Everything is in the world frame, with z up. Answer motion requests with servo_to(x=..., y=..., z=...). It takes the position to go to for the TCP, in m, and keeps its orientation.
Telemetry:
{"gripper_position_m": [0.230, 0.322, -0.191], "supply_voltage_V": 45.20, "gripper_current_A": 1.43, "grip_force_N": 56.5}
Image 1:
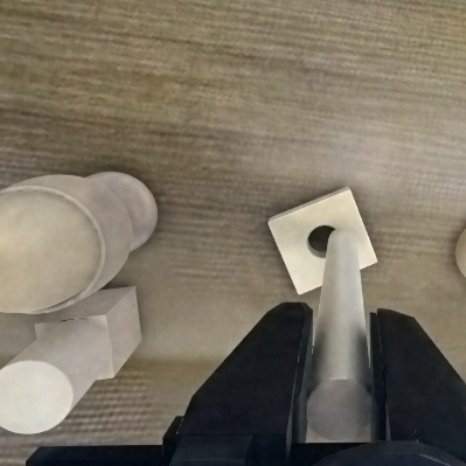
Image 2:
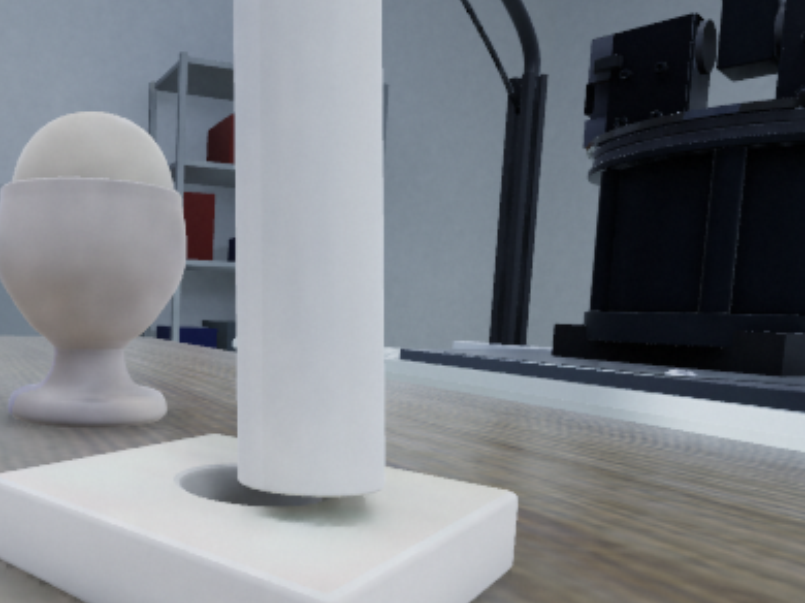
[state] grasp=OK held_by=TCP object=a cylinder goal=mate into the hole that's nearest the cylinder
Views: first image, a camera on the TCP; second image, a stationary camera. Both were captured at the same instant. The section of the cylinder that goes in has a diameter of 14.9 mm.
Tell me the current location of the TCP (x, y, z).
[0.230, 0.322, -0.191]

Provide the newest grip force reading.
56.5 N
